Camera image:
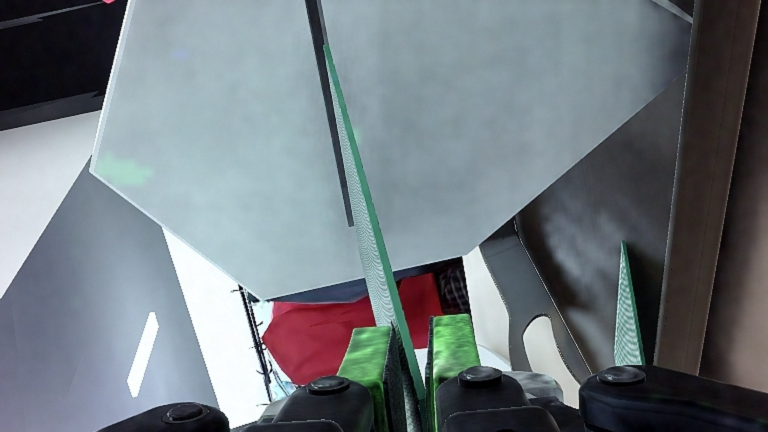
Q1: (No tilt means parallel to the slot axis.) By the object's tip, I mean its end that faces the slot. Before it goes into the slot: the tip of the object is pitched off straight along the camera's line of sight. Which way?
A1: Toward the lens
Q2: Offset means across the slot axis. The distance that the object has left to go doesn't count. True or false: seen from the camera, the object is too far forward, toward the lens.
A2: False
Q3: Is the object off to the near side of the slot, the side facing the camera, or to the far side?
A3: far
